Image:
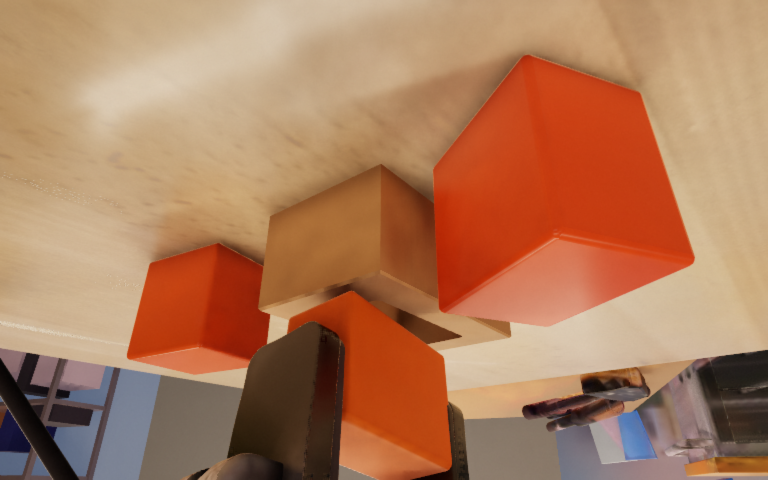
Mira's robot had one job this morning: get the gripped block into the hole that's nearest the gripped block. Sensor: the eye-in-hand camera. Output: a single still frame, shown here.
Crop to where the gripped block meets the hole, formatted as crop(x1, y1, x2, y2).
crop(120, 80, 520, 480)
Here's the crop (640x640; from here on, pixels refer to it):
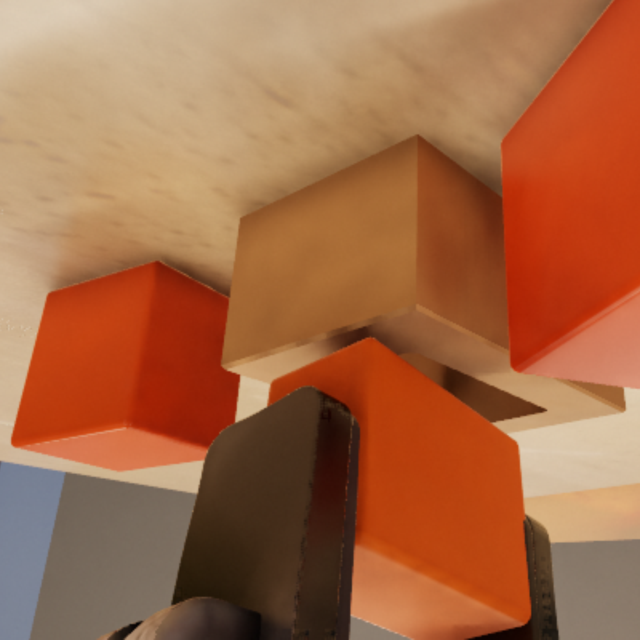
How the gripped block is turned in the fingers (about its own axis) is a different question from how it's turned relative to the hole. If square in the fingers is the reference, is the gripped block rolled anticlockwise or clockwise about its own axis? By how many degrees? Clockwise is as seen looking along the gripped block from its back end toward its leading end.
clockwise, 1 degree
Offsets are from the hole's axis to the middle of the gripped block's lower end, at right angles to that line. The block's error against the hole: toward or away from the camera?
Toward
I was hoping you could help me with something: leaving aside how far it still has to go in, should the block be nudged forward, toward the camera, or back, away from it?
back
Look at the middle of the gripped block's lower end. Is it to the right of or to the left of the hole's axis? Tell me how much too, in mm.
left, 5.1 mm
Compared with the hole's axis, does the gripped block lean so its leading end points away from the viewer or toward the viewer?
away
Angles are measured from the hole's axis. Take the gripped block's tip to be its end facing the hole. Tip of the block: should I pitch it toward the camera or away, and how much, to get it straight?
Toward, 15°
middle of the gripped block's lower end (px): [402, 411]
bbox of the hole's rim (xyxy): [301, 350, 551, 431]
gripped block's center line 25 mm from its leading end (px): [396, 581]
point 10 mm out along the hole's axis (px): [434, 454]
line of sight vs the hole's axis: 73 degrees
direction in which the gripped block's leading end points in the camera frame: [0.01, -0.74, 0.67]
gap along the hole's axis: 7.6 mm
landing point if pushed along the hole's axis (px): [403, 363]
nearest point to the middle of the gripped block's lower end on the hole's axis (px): [433, 440]
